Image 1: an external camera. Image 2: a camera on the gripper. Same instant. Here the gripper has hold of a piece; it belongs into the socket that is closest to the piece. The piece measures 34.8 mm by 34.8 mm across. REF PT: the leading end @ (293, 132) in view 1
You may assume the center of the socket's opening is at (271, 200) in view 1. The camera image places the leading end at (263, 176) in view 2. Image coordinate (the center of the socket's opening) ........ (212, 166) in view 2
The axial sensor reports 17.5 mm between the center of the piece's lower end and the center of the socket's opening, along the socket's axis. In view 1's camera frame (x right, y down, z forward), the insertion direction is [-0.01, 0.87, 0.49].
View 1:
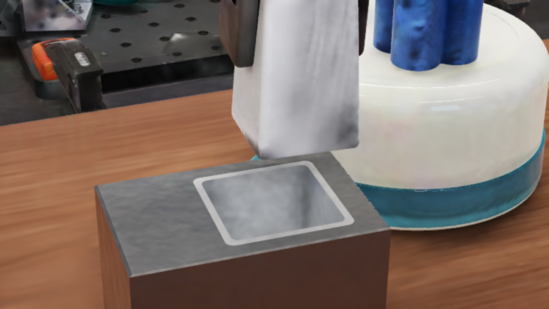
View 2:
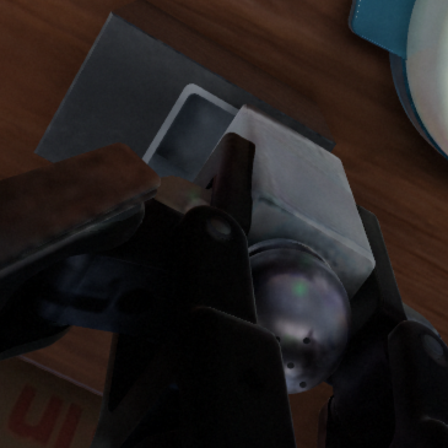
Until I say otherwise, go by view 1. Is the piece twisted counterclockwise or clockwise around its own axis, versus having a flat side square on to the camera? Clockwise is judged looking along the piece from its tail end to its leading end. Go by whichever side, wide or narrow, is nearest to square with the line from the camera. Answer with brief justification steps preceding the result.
Across its leading end, its midline runs from (244, 138) to (342, 126)
Square to the camera, that would run from (242, 130) to (345, 133)
So it's rolled about 19° counterclockwise
=> counterclockwise
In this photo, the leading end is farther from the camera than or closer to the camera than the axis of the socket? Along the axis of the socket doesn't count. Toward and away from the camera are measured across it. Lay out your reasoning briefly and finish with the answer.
View 1: leading end at (293, 132), socket at (271, 200)
View 2: leading end at (263, 176), socket at (212, 166)
Let g be the gap along the axis, d the offset away from view 1's camera, and s the offset to the right in view 1
s ≈ 7.2 mm
In view 1 it looks 22.9 mm out along the axis: 0.85 g + 0.53 d - 0.01 s = 22.9
In view 2 it looks 0.5 mm out along the axis: 0.38 g - 0.69 d + 0.62 s = 0.5
Solving: g = 17.5 mm, d = 15.4 mm
=> farther
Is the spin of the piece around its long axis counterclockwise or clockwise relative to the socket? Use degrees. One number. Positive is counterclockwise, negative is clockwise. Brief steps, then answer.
Across its leading end, its midline runs from (244, 138) to (342, 126)
Matched to the socket, that would run from (244, 139) to (342, 125)
So it's rolled about 1° clockwise
=> -1
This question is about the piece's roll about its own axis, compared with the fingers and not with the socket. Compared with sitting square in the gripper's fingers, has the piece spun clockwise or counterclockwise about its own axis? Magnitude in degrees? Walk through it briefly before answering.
Across its leading end, its midline runs from (244, 138) to (342, 126)
Square in the fingers, that would run from (244, 138) to (342, 125)
So it's rolled about 1° clockwise
=> 1 degree clockwise
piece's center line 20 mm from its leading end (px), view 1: (295, 77)
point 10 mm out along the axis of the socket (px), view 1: (271, 174)
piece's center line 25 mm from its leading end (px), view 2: (268, 213)
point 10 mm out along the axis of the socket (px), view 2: (210, 178)
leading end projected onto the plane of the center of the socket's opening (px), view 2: (261, 155)
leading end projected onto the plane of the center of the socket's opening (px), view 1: (293, 177)
